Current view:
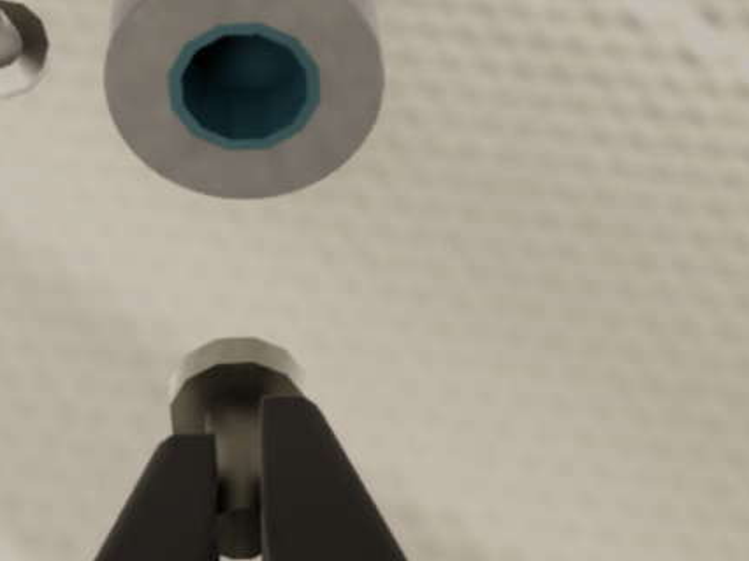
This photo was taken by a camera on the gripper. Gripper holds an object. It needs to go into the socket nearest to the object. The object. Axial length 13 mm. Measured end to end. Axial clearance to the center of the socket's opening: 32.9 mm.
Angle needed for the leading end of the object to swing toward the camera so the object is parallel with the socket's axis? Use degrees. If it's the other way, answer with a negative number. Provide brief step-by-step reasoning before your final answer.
If it were straight, the object would be seen about 42° from end-on
It's seen about 42° from end-on
Its back end leans 42 - 42 = 0°
=> 0

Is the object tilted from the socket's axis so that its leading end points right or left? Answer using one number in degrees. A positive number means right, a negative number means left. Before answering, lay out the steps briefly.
Leading end at [238, 389]
10 mm back along its center line: [240, 498]
If it were straight, that would be at [237, 500]
The difference has a component of 2.1 px right
At about 16.2 px/mm, that's 2.1 / 16.2 = 0.1 mm
Its back end leans asin(0.1 / 10) = 1° that way, so its leading end points left
=> -1

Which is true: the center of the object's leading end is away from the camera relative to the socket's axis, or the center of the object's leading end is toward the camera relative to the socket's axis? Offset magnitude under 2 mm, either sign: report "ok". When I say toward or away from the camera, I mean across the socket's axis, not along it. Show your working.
Leading end at [238, 389], socket at [244, 88]
Gap along the axis ≈ 32.9 mm
Pushed straight in, it lands at [241, 113]
Its miss has a component of 25.2 px away from the camera
Scale that way ≈ 10.28 px/mm
Offset = 25.2 / 10.28 = 2.5 mm
=> away

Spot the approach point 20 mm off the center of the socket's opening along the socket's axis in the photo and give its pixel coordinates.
[243, 240]

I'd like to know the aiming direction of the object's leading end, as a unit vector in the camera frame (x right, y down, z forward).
[-0.02, -0.52, 0.85]
